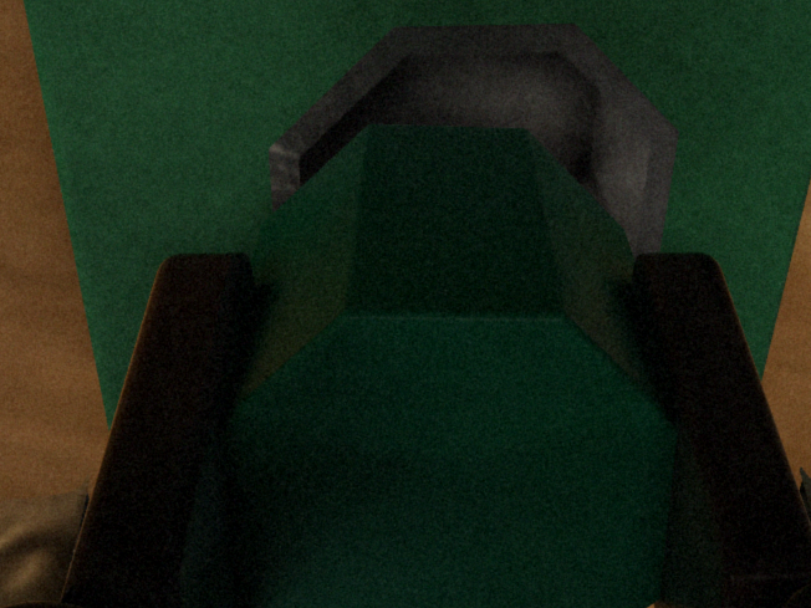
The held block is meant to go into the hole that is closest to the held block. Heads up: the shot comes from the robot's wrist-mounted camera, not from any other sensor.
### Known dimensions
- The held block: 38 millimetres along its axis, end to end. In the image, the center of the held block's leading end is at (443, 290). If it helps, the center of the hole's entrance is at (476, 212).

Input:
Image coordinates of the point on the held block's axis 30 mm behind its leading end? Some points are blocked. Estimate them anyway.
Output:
(447, 461)

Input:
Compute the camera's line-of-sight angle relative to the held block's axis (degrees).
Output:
29°

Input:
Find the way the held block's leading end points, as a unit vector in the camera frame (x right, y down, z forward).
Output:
[-0.06, -0.49, 0.87]

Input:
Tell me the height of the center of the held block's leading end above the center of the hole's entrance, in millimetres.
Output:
11.4 mm

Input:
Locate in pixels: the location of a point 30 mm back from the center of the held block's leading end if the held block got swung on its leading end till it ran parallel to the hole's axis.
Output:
(491, 495)

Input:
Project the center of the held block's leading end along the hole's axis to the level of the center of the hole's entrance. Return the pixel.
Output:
(429, 231)

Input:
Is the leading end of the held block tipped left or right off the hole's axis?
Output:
right

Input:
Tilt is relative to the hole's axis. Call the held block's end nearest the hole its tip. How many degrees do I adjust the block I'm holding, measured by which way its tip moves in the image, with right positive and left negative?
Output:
-5°

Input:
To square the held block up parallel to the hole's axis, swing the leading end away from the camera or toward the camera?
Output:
toward

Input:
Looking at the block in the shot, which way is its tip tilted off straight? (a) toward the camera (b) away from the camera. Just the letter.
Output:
b

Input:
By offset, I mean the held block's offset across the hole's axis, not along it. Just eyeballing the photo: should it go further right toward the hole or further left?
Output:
It should go further right.

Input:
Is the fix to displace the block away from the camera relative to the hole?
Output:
No

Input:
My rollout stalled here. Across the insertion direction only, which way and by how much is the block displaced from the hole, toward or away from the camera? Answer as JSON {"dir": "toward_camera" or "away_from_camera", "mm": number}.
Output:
{"dir": "away_from_camera", "mm": 0.8}

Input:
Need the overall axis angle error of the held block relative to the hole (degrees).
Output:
11°
